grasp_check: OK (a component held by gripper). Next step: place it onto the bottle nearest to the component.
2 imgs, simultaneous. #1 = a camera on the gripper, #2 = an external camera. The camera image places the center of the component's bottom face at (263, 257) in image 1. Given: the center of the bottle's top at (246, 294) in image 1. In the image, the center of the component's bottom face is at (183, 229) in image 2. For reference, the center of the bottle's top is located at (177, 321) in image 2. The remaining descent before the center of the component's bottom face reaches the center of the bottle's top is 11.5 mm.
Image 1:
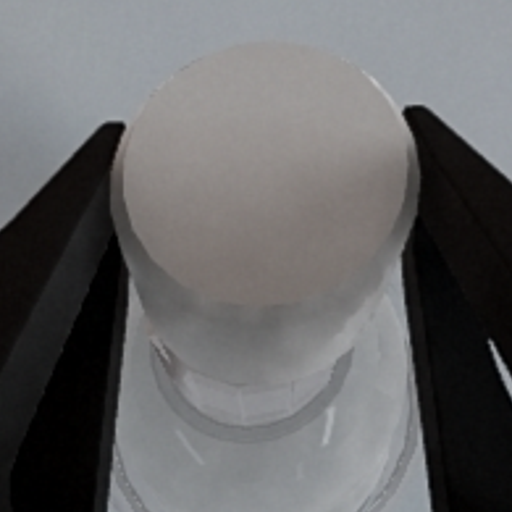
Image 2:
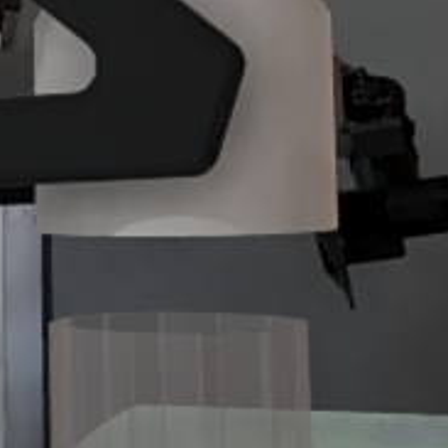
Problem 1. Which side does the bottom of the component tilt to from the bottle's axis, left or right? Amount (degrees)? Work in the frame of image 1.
left, 1°
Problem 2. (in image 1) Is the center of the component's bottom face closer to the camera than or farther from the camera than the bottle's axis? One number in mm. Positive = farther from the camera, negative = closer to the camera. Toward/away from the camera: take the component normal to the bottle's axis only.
2
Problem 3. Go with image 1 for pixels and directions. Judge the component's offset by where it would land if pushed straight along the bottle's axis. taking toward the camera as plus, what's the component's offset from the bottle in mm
-2 mm
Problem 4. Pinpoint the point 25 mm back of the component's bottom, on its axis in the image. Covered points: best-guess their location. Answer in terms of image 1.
(264, 182)
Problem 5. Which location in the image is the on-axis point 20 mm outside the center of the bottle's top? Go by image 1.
(241, 248)
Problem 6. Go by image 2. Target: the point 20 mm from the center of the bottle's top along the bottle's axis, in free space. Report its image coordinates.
(173, 161)
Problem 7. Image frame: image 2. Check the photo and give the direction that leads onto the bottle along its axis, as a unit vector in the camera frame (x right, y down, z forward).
[0.01, 0.99, -0.14]
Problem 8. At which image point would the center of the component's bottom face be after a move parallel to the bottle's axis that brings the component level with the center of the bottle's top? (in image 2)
(185, 324)
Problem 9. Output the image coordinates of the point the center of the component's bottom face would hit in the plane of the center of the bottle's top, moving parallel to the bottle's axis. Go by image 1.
(265, 282)
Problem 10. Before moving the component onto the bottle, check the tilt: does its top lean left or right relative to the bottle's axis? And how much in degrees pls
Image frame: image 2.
0°
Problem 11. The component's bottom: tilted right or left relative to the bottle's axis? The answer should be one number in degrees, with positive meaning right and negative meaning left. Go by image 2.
0
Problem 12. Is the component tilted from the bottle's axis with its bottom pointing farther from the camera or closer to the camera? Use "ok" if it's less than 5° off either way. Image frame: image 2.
ok
